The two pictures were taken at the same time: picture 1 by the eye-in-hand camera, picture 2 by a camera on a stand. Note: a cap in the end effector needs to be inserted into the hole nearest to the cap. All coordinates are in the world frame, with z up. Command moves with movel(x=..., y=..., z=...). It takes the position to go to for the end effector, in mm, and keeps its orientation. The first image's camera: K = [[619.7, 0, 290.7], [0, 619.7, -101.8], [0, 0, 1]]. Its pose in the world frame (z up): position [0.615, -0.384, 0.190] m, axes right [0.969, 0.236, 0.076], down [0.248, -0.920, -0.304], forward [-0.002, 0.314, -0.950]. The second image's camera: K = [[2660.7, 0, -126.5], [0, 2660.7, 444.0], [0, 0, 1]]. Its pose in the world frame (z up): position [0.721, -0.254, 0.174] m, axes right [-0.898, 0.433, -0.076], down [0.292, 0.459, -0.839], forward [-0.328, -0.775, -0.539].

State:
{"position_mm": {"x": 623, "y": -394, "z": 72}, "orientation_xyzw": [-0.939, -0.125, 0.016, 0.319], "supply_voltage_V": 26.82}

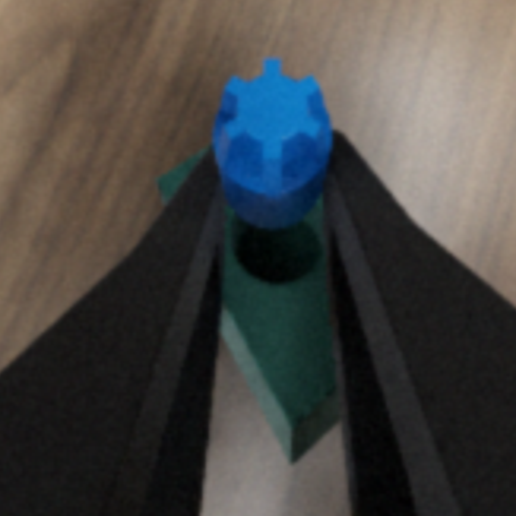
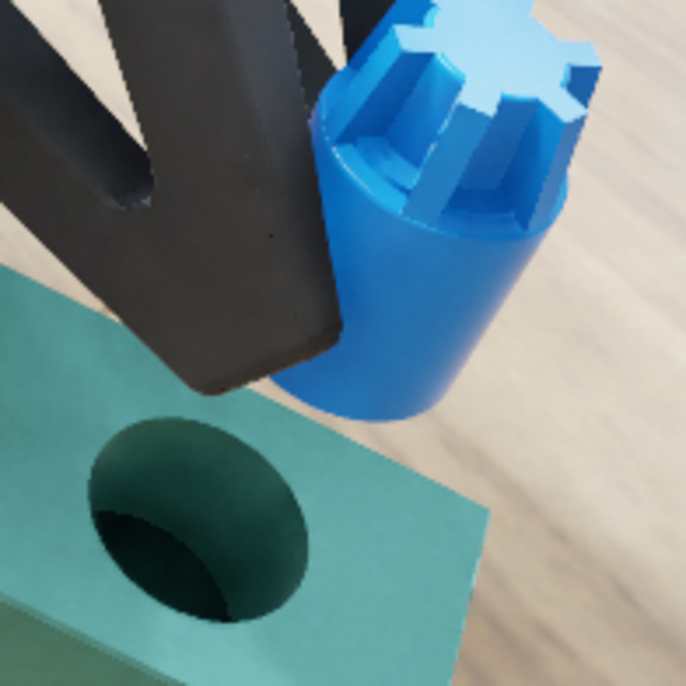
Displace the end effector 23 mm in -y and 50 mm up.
movel(x=623, y=-417, z=122)
